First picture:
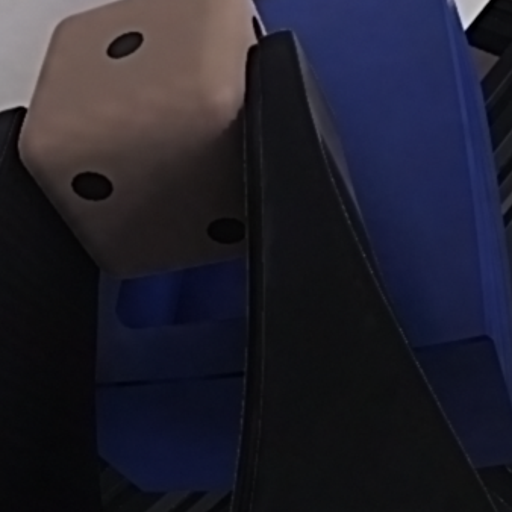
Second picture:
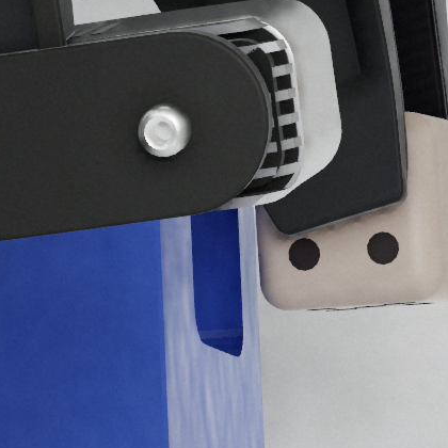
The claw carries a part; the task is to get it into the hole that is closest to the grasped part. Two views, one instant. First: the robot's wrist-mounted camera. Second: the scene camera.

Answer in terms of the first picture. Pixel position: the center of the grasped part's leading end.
x=209, y=198
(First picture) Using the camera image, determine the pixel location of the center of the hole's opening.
x=227, y=227
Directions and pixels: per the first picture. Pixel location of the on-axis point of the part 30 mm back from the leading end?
x=125, y=45
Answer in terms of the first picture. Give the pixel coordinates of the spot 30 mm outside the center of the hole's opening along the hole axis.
x=141, y=93
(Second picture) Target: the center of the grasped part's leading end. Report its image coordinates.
x=273, y=220
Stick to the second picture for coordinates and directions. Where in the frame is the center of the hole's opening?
x=216, y=242
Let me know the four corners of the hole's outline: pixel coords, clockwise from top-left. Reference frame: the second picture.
x=186, y=119, x=235, y=149, x=244, y=360, x=195, y=340
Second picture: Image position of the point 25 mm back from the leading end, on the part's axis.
x=423, y=208
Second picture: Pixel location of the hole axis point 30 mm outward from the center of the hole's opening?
x=397, y=229
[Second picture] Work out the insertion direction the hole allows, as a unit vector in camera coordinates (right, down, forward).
[-0.98, 0.08, 0.18]
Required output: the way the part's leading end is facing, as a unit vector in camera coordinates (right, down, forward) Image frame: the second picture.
[-0.97, 0.08, 0.24]
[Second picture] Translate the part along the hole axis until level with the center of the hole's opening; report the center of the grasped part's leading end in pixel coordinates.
x=213, y=225
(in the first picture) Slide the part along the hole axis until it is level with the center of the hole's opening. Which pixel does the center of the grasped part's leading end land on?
x=235, y=238
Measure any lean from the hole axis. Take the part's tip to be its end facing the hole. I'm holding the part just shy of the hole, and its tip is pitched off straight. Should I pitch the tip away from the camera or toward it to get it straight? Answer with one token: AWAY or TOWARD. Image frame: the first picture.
TOWARD
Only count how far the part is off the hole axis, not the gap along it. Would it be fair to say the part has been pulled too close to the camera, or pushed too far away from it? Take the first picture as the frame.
pulled
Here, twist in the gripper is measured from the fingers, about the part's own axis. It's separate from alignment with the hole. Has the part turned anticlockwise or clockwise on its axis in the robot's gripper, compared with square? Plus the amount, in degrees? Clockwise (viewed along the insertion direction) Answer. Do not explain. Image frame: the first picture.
Anticlockwise, 1.7 degrees
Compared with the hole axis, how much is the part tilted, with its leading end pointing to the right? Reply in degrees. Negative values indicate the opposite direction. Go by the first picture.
-3.0
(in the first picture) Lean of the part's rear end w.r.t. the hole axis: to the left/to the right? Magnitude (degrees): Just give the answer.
Right, 3.0 degrees
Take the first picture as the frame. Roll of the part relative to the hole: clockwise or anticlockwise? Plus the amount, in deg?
Anticlockwise, 5.2 degrees
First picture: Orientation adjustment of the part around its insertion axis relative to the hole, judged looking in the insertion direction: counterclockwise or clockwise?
clockwise
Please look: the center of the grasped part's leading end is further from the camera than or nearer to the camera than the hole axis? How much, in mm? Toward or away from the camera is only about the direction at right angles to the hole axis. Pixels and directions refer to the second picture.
Nearer, 1.3 mm
